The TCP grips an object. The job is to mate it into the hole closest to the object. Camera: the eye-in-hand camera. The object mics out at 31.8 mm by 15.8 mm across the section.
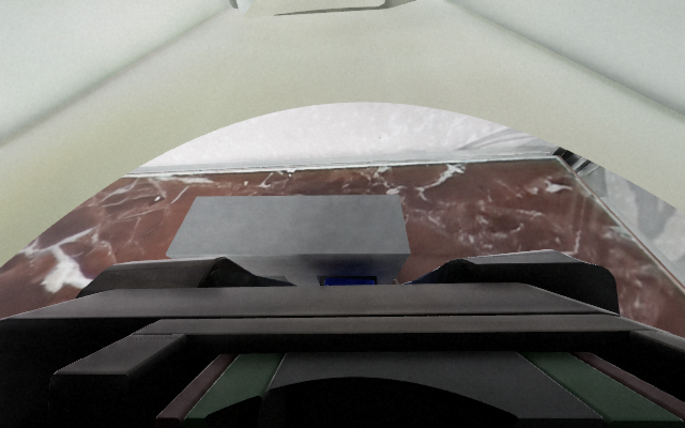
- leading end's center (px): (349, 281)
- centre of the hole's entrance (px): (348, 281)
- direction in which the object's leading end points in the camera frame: [0.00, -0.82, 0.57]
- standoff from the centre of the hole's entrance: 0.6 mm
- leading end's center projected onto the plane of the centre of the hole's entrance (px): (349, 280)
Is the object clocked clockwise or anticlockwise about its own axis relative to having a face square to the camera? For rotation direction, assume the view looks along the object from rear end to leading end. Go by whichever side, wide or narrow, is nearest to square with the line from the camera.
clockwise
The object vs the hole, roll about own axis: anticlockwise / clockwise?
clockwise
